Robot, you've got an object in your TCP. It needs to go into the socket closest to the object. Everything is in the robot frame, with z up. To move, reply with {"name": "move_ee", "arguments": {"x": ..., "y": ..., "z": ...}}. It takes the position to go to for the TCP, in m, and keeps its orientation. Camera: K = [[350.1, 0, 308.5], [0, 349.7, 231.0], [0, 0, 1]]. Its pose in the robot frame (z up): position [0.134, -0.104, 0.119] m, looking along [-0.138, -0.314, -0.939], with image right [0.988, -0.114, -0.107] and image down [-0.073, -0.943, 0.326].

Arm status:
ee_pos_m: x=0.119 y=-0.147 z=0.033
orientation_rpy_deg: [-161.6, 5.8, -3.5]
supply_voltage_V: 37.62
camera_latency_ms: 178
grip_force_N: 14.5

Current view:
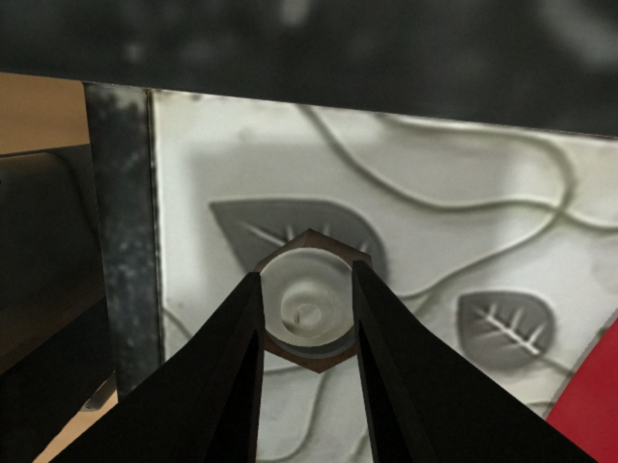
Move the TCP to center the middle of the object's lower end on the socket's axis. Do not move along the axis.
{"name": "move_ee", "arguments": {"x": 0.117, "y": -0.161, "z": 0.033}}

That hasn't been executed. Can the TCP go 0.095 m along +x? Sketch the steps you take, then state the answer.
Now at x=0.119 y=-0.147 z=0.033
Move by x=0.095 y=0.000 z=0.000
x: 0.119 + 0.095 = 0.214
y: -0.147 + 0.000 = -0.147
z: 0.033 + 0.000 = 0.033
=> {"name": "move_ee", "arguments": {"x": 0.214, "y": -0.147, "z": 0.033}}
